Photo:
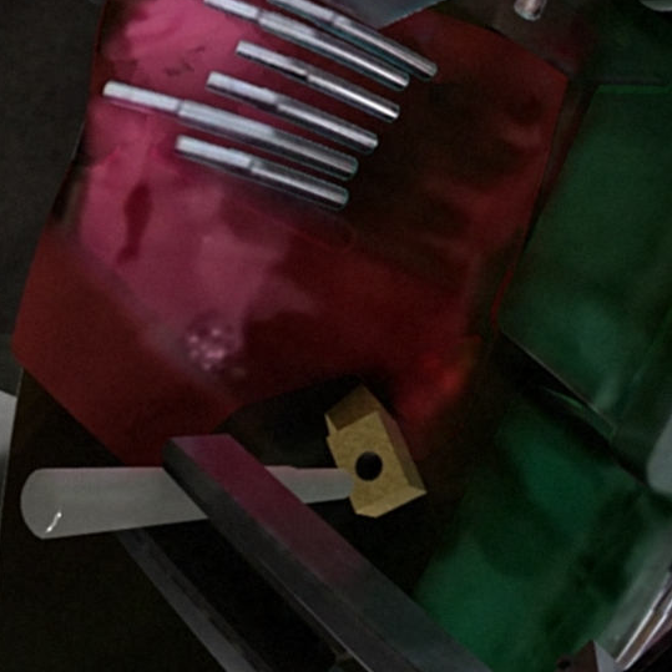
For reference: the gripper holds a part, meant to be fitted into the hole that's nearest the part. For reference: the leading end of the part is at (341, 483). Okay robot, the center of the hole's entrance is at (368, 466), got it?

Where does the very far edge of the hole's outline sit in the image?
(356, 462)
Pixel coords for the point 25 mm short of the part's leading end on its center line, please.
(308, 485)
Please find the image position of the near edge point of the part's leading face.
(354, 488)
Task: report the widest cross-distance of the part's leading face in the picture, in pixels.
30
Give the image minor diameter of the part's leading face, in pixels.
27
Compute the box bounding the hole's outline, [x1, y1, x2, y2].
[356, 452, 381, 480]
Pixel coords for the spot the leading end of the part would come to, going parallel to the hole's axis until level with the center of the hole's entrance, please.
(369, 491)
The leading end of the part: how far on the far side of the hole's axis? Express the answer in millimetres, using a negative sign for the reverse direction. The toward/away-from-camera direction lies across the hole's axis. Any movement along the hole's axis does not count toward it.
-3.9
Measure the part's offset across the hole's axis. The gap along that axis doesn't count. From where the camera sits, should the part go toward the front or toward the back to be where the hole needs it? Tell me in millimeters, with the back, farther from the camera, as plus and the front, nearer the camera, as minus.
+3.9 mm
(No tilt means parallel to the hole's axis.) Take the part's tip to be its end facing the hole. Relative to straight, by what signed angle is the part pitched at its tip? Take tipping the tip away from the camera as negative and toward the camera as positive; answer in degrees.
-3°
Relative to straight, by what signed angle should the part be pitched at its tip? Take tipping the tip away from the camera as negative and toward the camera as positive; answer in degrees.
+3°
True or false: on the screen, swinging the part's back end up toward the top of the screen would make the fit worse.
False
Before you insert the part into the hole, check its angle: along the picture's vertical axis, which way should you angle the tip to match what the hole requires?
Down
